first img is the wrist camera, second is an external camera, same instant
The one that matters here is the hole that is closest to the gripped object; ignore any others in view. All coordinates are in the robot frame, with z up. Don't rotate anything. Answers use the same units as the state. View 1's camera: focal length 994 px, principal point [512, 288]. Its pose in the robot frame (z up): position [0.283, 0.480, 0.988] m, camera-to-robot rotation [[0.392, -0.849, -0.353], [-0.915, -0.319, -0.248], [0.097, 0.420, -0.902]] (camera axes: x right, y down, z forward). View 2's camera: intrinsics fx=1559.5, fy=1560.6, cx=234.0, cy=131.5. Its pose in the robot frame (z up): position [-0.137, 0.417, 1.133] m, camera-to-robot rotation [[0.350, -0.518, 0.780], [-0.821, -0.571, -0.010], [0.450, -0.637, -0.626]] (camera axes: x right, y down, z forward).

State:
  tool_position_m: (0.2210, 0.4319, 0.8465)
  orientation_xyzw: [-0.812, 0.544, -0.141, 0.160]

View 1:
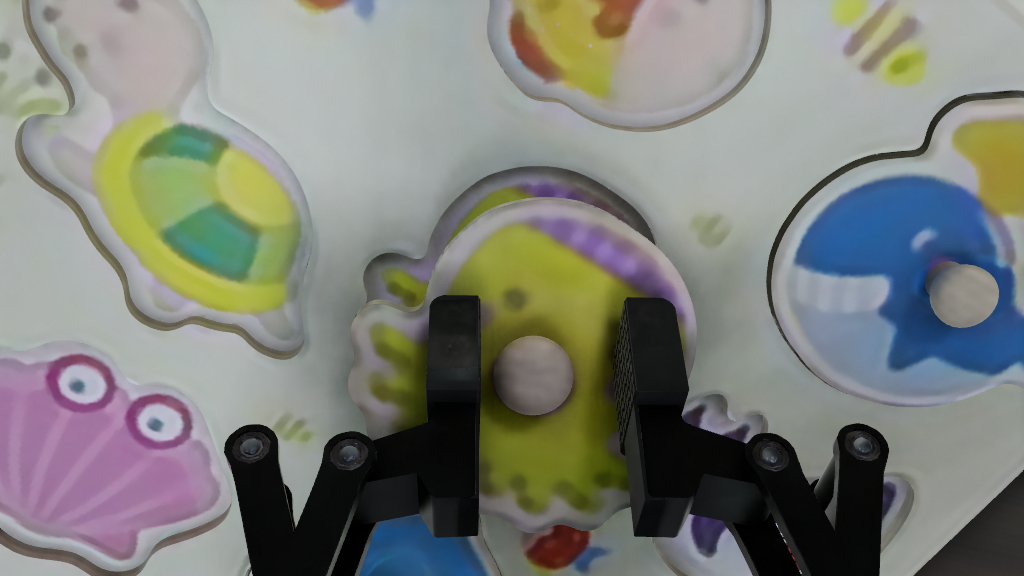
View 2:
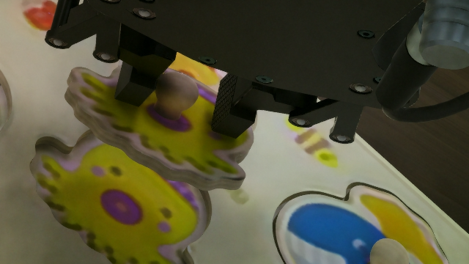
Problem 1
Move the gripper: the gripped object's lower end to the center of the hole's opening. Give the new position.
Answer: (0.2187, 0.4292, 0.8174)

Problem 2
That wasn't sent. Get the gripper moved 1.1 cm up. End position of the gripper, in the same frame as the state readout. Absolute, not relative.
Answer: (0.2210, 0.4319, 0.8575)
